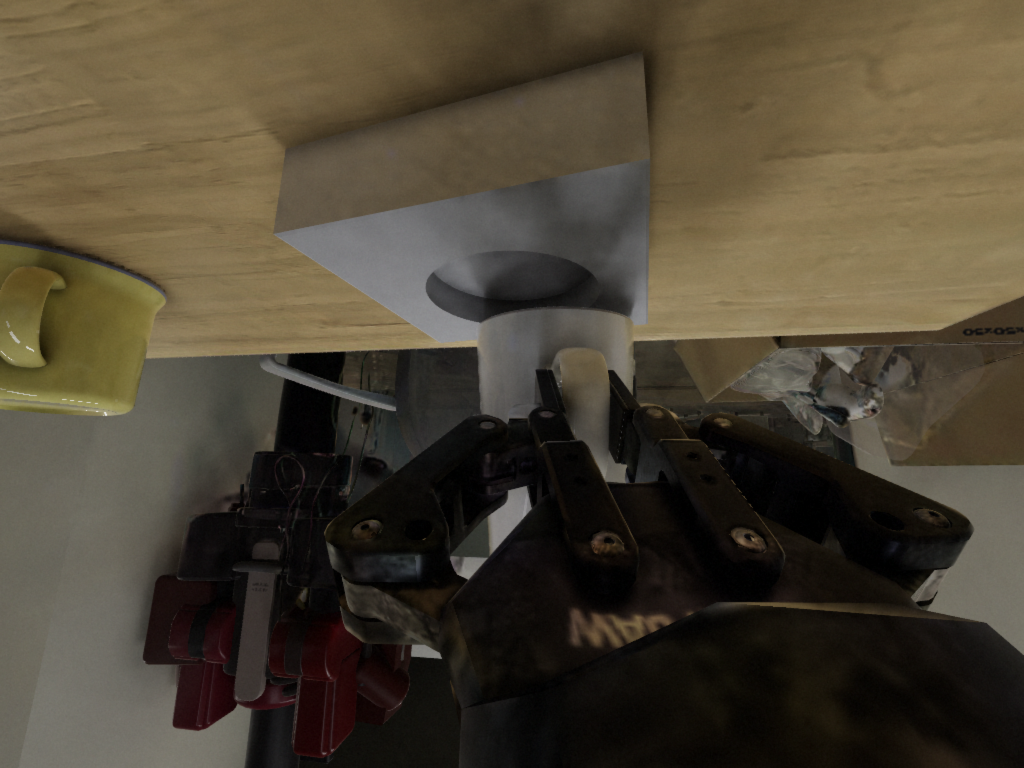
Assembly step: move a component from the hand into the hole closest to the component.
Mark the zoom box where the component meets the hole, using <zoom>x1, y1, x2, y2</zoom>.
<zoom>290, 30, 730, 470</zoom>
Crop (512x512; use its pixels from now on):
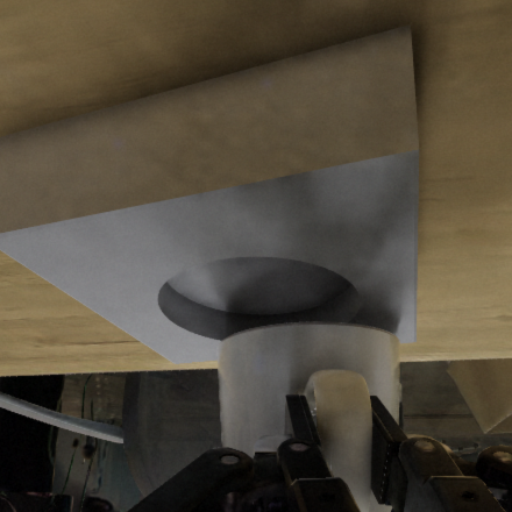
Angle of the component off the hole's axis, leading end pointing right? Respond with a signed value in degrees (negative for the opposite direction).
-0.7
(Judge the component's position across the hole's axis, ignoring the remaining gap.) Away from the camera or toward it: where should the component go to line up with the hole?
Toward it
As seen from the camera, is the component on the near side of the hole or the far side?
far
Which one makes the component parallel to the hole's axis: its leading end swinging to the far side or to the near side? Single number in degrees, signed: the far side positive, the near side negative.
5.7
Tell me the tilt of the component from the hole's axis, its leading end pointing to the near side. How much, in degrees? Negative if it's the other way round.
5.7
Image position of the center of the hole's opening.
(259, 309)
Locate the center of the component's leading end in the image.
(306, 347)
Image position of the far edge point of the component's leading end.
(303, 366)
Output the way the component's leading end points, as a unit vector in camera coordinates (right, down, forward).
[-0.01, -0.99, 0.11]
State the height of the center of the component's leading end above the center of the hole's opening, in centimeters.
0.88 cm
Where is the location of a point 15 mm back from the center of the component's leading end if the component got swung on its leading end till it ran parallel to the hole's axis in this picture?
(307, 378)
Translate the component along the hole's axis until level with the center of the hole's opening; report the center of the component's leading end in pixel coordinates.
(306, 329)
